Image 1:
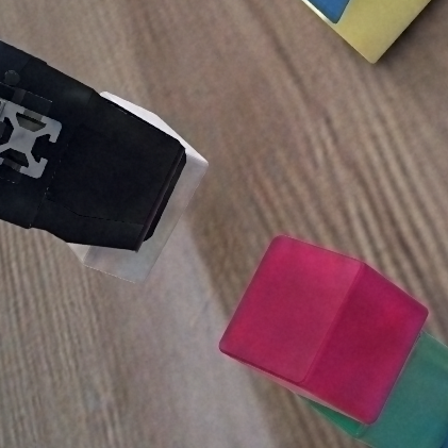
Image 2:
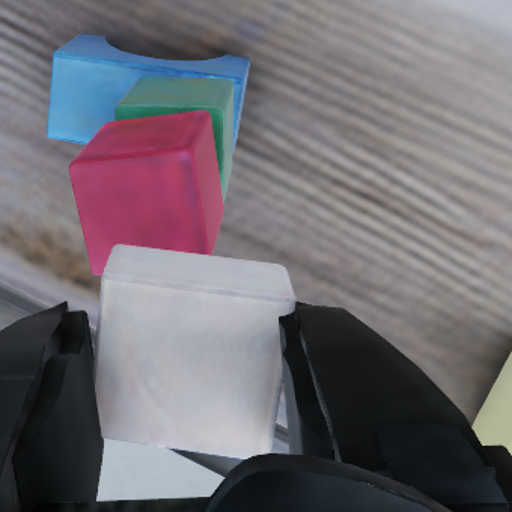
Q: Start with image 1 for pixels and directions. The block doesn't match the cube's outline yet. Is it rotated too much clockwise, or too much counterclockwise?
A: It's rotated too much clockwise.

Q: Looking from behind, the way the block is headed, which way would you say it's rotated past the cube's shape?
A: Clockwise.

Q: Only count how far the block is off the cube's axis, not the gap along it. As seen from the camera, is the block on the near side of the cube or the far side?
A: far

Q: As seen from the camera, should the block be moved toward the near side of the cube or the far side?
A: near

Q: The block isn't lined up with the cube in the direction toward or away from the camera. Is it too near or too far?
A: Too far

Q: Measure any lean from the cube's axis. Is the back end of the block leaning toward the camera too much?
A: No

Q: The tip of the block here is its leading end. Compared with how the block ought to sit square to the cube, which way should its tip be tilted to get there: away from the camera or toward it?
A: Away from the camera

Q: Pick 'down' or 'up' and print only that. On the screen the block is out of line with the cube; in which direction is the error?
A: up

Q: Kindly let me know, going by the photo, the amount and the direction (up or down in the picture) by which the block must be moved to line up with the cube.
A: Down, 4.9 mm

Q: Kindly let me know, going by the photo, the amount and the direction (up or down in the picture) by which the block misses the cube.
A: Up, 4.9 mm

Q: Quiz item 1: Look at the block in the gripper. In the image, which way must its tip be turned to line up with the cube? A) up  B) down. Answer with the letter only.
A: B

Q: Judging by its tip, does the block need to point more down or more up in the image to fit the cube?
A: down
